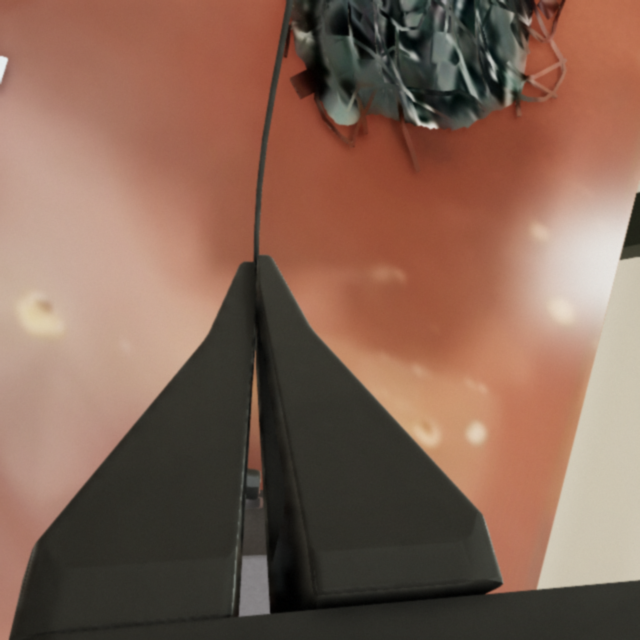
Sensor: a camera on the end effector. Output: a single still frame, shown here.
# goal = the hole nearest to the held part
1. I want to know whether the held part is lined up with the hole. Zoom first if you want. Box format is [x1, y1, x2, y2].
[180, 430, 280, 530]
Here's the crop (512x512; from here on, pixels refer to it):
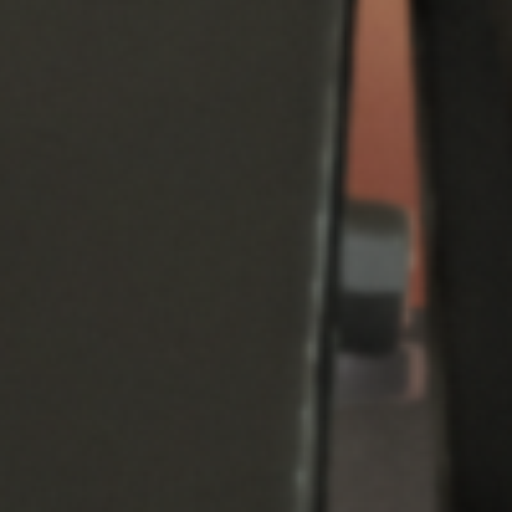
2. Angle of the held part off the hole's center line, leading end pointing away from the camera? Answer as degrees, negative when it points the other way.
10
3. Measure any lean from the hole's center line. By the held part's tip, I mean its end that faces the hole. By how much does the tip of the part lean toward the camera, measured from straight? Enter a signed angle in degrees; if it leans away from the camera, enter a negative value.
-10°
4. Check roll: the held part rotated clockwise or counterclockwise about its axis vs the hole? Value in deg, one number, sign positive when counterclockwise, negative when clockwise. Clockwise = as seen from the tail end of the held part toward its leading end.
-9
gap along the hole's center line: 2 mm
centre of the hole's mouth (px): (310, 373)
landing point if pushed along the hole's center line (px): (315, 354)
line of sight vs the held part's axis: 39°
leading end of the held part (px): (316, 335)
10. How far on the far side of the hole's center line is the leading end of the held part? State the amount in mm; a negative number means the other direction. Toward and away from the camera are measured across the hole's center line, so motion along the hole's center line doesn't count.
2
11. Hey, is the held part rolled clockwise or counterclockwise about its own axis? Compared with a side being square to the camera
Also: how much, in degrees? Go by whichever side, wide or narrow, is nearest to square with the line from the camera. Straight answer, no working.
clockwise, 8°
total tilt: 10°
